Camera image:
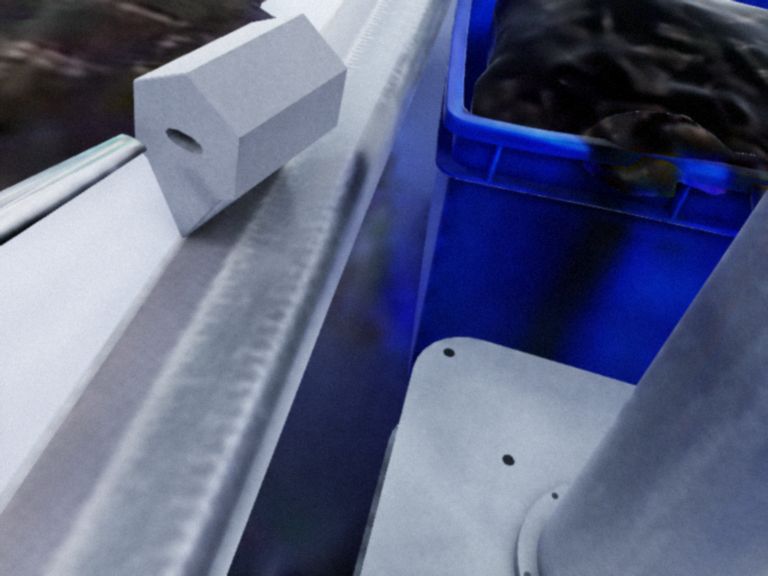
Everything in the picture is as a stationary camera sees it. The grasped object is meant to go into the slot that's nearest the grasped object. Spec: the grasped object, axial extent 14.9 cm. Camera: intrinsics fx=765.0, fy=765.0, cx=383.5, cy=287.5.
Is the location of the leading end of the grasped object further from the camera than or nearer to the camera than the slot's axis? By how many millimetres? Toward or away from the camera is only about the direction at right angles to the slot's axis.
5 mm further

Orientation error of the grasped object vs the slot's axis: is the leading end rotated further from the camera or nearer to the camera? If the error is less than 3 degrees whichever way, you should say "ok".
Further

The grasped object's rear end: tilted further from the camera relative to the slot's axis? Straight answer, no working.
No

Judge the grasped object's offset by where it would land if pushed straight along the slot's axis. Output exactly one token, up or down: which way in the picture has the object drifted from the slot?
up

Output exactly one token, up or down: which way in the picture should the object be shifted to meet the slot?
down
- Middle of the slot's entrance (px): (184, 141)
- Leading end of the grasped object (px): (135, 141)
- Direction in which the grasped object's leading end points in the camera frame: [0.44, -0.52, 0.74]
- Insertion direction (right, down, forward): [0.49, -0.53, 0.69]
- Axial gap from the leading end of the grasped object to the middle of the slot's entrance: 7 mm
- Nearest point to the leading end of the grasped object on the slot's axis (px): (162, 154)
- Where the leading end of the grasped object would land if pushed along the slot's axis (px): (158, 128)
